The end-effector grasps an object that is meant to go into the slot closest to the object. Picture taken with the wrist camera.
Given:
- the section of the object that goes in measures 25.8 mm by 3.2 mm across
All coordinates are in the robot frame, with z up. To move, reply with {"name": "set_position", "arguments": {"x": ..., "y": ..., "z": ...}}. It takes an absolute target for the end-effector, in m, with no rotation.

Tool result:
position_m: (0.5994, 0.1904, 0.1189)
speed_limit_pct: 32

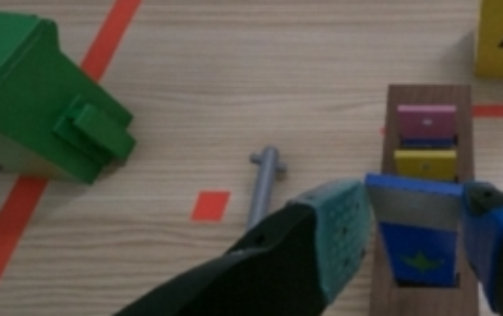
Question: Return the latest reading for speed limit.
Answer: 32%
